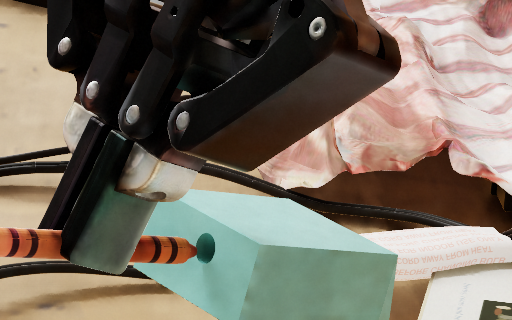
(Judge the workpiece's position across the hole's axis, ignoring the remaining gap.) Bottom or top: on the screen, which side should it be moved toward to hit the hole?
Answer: top
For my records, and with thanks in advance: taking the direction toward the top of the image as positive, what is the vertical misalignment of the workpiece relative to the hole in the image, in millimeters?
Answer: -1.1 mm
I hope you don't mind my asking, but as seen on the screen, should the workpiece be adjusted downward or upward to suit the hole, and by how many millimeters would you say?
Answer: Upward, 1.1 mm
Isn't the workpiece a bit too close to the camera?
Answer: No
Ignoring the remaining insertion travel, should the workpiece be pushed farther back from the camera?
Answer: No.
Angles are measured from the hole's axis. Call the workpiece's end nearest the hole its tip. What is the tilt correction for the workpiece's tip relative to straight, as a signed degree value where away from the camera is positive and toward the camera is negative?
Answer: -3°
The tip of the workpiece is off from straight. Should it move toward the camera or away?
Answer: toward
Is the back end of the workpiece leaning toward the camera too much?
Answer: Yes
